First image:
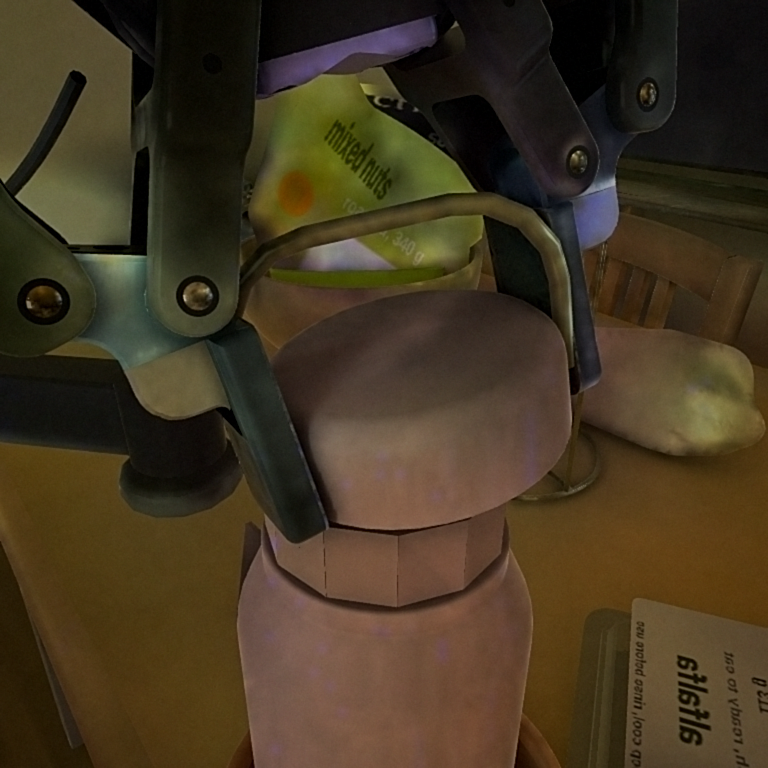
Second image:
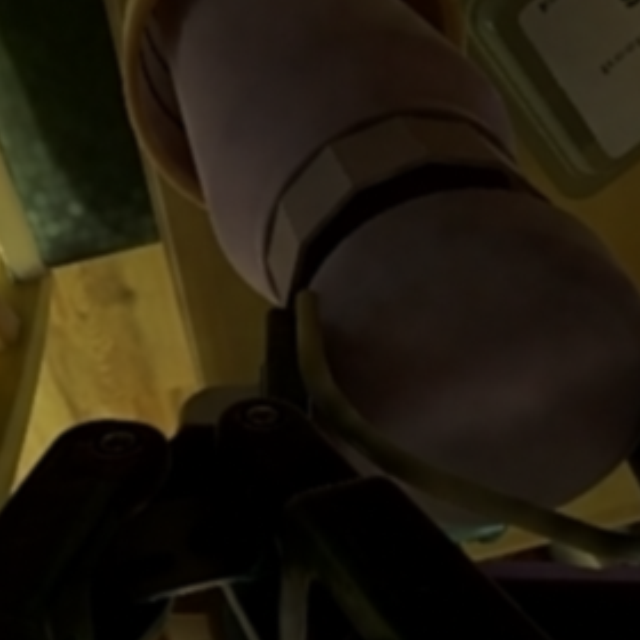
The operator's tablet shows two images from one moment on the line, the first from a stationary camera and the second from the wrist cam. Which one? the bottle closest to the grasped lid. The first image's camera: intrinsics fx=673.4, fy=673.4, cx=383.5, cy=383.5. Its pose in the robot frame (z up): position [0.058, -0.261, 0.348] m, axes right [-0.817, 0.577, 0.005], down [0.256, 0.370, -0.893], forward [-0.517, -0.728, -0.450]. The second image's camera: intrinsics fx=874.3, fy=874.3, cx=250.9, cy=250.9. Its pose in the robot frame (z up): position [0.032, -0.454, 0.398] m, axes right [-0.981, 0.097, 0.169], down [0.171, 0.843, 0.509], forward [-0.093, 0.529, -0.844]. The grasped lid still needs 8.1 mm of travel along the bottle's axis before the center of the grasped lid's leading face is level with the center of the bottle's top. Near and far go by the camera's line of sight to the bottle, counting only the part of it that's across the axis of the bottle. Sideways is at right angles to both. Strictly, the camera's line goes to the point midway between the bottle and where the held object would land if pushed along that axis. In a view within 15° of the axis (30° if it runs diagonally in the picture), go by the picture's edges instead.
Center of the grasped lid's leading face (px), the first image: [420, 430]
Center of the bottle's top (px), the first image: [385, 454]
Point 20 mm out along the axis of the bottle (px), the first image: [386, 370]
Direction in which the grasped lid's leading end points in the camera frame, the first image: [0.19, 0.86, 0.48]
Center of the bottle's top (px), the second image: [426, 285]
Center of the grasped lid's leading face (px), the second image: [459, 337]
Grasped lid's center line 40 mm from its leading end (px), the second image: [513, 493]
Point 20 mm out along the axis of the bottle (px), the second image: [466, 351]
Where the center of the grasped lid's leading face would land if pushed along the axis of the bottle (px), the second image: [444, 312]
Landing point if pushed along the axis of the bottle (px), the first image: [419, 464]
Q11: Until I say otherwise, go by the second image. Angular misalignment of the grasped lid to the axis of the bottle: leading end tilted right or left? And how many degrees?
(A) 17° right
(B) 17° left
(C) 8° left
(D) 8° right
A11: D
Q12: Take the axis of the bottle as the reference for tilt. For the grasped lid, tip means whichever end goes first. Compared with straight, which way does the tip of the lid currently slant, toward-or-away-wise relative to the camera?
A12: Away from the camera
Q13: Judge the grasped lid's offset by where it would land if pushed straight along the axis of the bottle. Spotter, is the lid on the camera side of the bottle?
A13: No
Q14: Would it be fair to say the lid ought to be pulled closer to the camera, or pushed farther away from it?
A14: pulled
